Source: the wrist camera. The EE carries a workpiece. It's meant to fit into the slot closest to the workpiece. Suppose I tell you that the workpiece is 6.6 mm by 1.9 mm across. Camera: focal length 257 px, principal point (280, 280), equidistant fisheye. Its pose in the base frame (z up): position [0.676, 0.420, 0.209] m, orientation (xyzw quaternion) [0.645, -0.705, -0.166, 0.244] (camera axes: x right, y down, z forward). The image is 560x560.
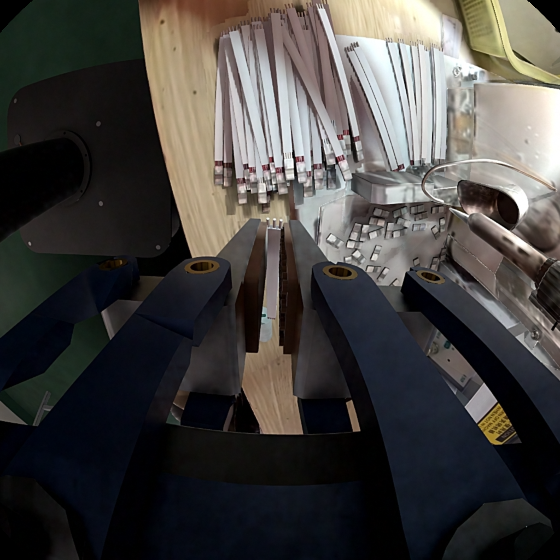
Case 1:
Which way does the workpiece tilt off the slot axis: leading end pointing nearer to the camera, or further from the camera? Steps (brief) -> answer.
If it were straight, the workpiece would be seen about 21° from end-on
It's seen about 19° from end-on
Its rear end leans 21 - 19 = 2° nearer to the camera, so its leading end points further from the camera
=> further
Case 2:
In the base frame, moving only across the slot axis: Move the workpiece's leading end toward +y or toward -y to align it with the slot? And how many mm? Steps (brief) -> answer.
Move to the right ≈ -7.4 mm, along [-0.01, -1.00, 0.03]
Move further from the camera ≈ 10.1 mm, along [0.45, -0.03, -0.89]
y: -7.4 × -1.0 + 10.1 × -0.03 = 7.1 mm
=> 7.1 mm +y
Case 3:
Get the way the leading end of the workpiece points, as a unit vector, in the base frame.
[-0.87, 0.02, -0.49]
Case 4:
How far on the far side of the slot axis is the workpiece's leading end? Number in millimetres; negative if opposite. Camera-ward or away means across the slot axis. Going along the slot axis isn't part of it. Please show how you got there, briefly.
Leading end at (271, 318), slot at (261, 315)
Gap along the axis ≈ 17.8 mm
Pushed straight in, it lands at (271, 326)
Its miss has a component of 11.5 px nearer to the camera
Scale that way ≈ 1.14 px/mm
Offset = 11.5 / 1.14 = 10.1 mm
=> -10.1
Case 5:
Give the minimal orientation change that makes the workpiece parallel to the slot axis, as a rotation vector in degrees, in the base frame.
[0, 2, 1]
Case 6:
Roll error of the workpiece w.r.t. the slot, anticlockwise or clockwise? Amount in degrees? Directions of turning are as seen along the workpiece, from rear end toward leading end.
Unclear from this view: somewhere between 32 degrees clockwise and 0 degrees. I'd look again from closer, or from another side.
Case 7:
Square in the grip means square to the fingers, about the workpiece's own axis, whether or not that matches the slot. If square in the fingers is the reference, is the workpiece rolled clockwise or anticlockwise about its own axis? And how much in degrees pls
Hard to tell from this view: somewhere between 28 degrees clockwise and 3 degrees anticlockwise. A closer look or another angle would help.
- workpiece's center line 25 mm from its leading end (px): (271, 306)
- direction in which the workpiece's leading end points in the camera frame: [-0.04, 0.45, 0.89]
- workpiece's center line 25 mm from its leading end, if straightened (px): (270, 305)
